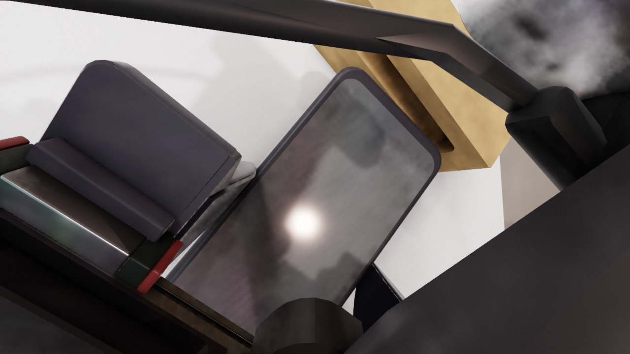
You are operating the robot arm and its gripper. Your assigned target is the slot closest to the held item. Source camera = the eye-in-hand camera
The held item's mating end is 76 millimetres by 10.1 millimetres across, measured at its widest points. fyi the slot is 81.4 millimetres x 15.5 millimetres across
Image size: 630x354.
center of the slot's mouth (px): [403, 96]
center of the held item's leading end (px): [399, 111]
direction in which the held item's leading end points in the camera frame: [0.62, -0.77, 0.15]
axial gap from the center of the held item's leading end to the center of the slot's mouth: 7.5 mm
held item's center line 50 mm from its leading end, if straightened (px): [340, 177]
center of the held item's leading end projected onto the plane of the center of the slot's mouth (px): [407, 102]
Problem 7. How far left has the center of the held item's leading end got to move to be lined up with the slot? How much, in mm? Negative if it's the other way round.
4.1
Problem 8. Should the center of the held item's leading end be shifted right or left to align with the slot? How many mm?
left, 4.1 mm
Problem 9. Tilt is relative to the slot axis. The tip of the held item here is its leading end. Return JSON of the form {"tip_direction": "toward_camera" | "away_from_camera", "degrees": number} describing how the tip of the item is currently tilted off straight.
{"tip_direction": "toward_camera", "degrees": 9}
